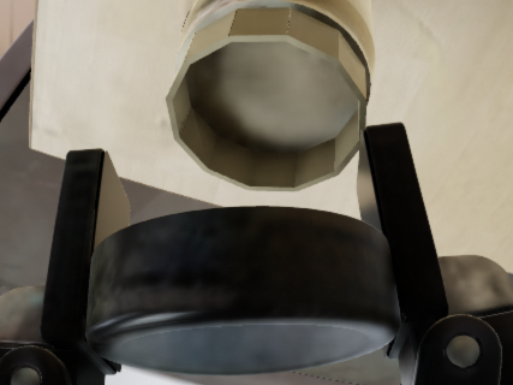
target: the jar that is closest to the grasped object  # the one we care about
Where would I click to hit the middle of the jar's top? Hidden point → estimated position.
[265, 121]

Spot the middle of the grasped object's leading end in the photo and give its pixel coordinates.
[240, 263]

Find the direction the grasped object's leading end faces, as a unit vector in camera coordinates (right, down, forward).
[-0.03, -0.75, 0.66]

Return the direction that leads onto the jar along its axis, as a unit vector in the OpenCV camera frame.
[0.17, -0.53, 0.83]

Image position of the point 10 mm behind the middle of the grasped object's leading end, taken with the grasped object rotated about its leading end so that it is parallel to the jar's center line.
[231, 313]

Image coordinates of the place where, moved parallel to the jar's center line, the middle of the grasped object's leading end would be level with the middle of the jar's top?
[266, 122]

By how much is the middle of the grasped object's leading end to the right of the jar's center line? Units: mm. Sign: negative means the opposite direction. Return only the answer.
0

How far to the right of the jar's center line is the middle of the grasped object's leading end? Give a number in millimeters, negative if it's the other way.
0

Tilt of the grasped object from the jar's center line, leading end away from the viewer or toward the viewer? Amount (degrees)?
15.5° toward

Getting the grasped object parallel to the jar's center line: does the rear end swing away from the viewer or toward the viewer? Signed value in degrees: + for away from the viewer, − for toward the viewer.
-15.5

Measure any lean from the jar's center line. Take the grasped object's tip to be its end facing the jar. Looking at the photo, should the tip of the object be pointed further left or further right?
It should be pointed further right.

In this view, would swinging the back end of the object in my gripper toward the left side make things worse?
No
